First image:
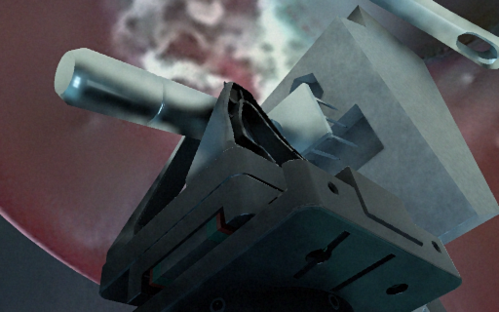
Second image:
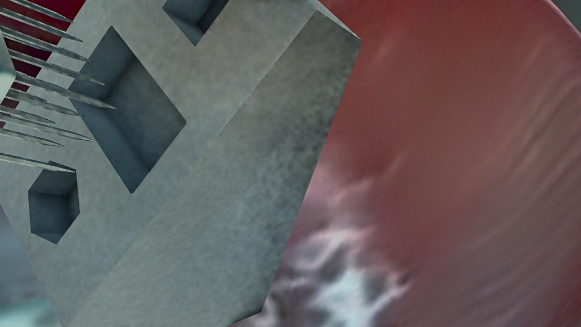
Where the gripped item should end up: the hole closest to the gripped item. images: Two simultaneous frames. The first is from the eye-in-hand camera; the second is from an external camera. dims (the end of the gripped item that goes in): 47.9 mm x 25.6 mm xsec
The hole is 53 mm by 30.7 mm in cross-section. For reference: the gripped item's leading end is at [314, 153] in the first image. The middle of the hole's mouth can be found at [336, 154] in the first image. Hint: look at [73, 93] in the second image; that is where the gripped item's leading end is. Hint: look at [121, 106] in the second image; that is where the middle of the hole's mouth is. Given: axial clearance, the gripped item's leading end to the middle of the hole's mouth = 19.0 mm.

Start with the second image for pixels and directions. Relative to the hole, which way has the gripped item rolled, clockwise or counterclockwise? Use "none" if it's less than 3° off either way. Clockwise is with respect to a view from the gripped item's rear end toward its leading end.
none
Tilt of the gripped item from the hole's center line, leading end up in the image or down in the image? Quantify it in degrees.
down, 2°
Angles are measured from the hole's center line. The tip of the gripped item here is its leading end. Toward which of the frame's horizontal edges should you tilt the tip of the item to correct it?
Toward the top edge
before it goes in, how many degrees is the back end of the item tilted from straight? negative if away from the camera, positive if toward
-9°
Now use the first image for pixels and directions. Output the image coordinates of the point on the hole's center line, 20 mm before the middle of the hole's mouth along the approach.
[313, 152]
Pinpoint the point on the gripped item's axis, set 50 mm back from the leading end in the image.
[251, 132]
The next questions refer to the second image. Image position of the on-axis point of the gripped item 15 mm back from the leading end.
[26, 78]
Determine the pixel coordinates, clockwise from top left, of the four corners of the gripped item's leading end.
[73, 21], [117, 108], [74, 173], [37, 80]
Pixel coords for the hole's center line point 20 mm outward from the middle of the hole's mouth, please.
[70, 92]
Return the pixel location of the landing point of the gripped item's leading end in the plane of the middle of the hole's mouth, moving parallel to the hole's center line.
[121, 106]
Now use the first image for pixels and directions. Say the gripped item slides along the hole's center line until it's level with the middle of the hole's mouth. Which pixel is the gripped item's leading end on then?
[336, 154]
